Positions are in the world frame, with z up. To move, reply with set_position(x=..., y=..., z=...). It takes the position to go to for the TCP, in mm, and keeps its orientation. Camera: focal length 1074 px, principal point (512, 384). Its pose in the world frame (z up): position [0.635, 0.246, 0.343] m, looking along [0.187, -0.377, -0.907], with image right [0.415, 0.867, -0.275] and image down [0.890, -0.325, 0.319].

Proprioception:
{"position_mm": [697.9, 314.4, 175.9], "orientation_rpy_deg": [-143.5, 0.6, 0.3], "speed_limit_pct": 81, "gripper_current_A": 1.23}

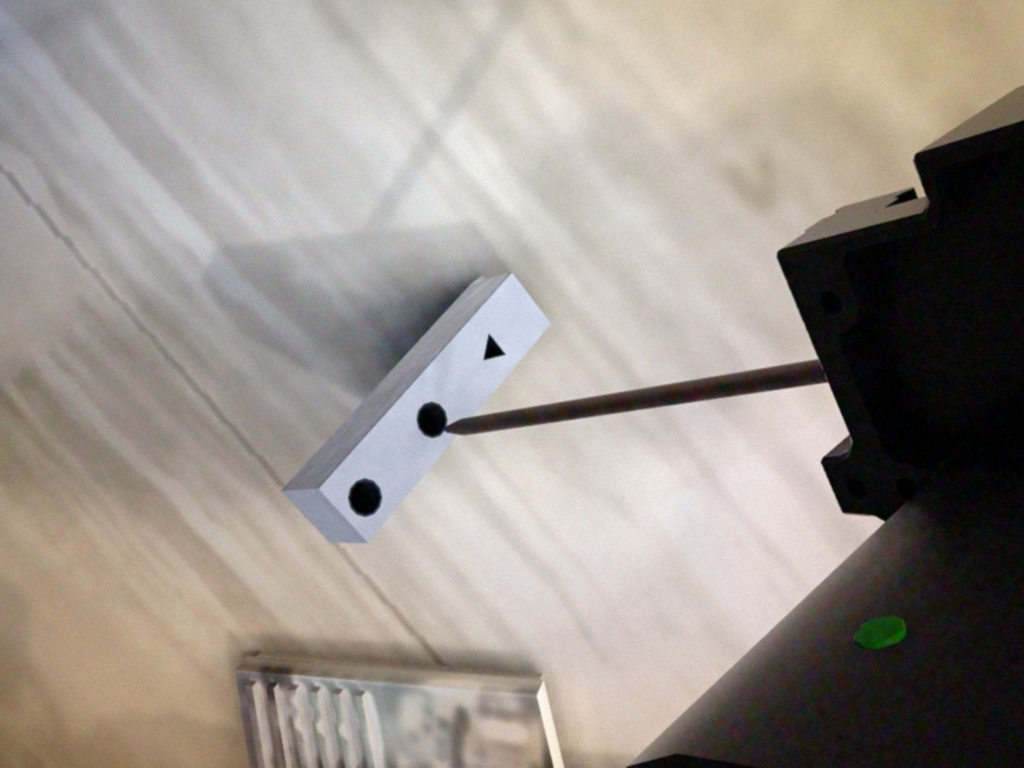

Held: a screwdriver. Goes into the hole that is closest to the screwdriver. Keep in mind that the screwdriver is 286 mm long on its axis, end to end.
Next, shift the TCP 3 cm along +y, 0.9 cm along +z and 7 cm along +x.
set_position(x=767.9, y=344.4, z=184.9)

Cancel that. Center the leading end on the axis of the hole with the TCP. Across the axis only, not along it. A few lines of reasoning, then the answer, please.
Now at [697.9, 314.4, 175.9]
Move by [-3.1, 0.7, -1.1]
x: 697.9 - 3.1 = 694.8
y: 314.4 + 0.7 = 315.1
z: 175.9 - 1.1 = 174.8
=> set_position(x=694.8, y=315.1, z=174.8)
